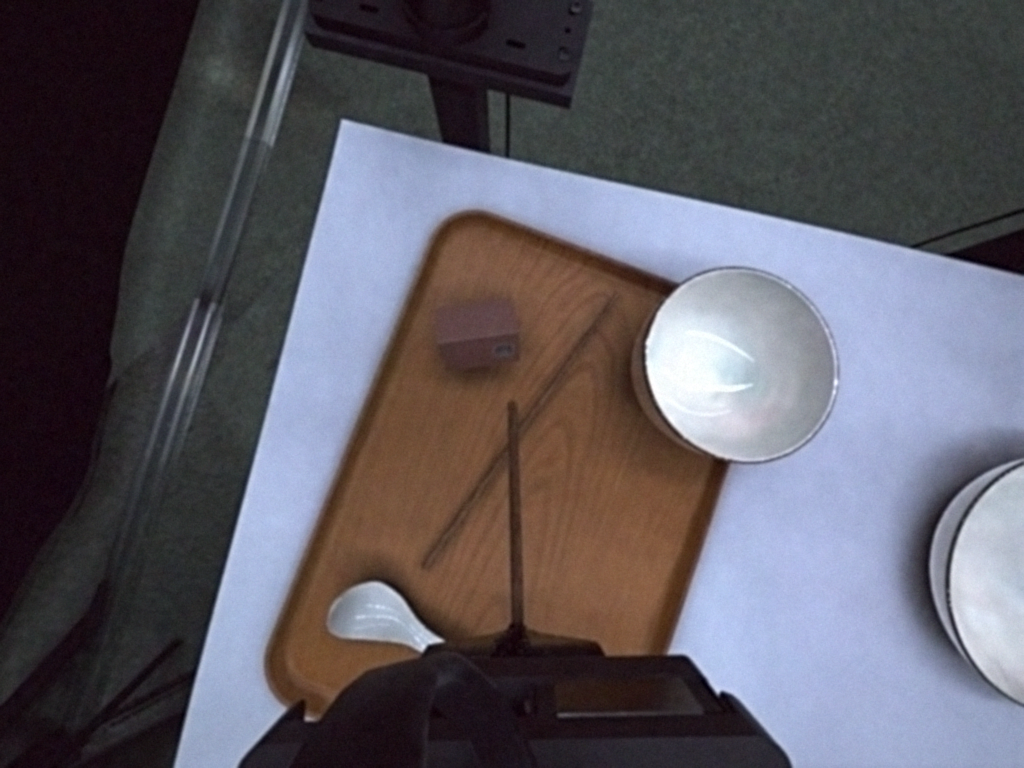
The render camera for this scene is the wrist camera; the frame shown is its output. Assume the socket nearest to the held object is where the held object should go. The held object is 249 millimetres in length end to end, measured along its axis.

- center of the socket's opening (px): (503,350)
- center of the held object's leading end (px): (512,403)
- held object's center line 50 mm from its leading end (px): (514,485)
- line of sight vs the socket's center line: 55 degrees
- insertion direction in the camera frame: [-0.16, -0.86, 0.49]
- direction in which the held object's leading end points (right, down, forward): [-0.02, -0.85, 0.53]
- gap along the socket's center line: 35.1 mm
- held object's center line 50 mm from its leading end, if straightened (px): (526,485)
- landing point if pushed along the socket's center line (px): (503,355)
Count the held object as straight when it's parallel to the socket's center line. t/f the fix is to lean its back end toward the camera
false
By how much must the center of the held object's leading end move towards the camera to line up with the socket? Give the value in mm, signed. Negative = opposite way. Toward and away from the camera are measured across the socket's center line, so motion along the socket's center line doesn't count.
5.9
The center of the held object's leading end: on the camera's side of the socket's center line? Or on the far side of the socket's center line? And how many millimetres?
far side, 5.9 mm
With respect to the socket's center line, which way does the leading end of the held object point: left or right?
right
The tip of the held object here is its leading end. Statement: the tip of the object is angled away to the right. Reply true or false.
true
